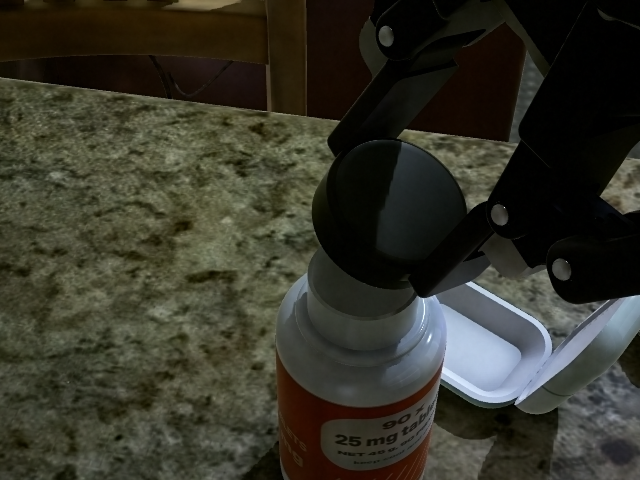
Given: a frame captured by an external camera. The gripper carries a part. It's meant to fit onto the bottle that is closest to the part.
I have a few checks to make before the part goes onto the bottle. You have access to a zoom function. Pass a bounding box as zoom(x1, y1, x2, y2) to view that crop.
zoom(260, 130, 520, 390)
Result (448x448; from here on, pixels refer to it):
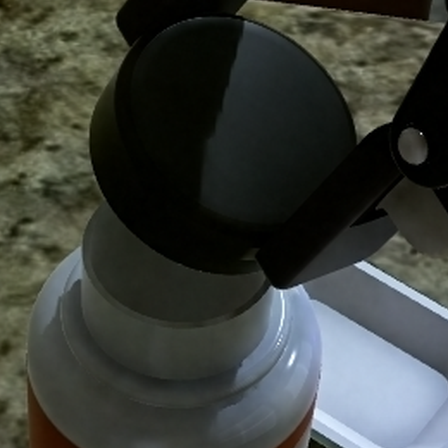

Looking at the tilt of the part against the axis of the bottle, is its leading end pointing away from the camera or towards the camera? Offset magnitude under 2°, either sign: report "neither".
away

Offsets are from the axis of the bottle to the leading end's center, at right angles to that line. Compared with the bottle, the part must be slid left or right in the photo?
Left

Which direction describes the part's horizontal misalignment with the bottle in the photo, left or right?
Right

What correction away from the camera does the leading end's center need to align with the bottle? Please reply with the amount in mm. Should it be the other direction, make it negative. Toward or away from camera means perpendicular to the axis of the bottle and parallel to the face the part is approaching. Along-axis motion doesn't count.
-8.2

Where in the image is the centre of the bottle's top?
[179, 249]

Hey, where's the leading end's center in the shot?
[206, 163]

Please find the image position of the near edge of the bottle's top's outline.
[173, 328]

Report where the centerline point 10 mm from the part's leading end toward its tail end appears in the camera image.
[231, 131]

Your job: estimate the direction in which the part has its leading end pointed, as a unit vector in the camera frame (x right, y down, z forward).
[-0.33, 0.47, 0.82]

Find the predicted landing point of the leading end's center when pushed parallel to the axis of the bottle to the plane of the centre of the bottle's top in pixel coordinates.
[203, 211]
